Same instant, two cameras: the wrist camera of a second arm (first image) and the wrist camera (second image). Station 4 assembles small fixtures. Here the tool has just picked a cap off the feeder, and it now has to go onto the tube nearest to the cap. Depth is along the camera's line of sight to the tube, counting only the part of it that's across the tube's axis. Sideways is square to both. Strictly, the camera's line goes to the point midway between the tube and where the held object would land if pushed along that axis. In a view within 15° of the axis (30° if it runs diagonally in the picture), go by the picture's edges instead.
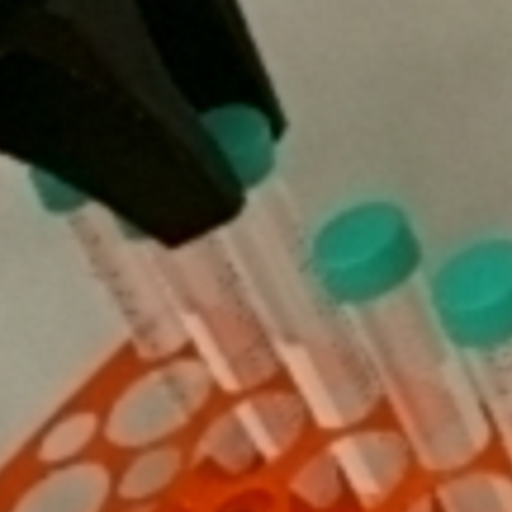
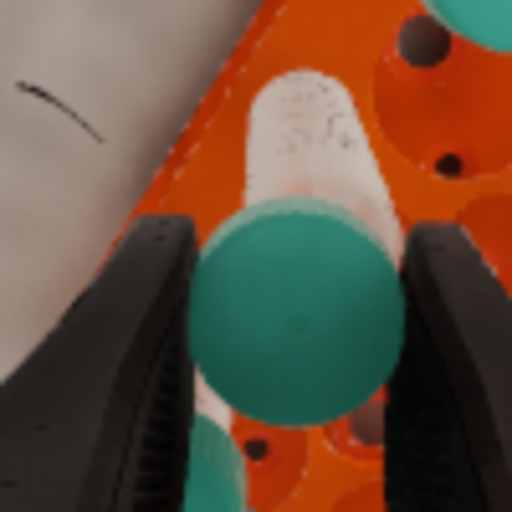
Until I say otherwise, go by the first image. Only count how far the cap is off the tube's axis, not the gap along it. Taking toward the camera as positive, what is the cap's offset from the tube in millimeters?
-4 mm
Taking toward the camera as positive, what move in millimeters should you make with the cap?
4 mm
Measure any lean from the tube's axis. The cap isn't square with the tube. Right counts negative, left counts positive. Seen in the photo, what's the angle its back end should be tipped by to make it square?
9°
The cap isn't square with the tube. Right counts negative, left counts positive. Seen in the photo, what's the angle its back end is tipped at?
-9°
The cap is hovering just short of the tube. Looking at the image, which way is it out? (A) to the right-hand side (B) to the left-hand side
B
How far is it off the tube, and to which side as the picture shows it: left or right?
1 mm to the left
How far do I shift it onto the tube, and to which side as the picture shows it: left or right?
1 mm to the right
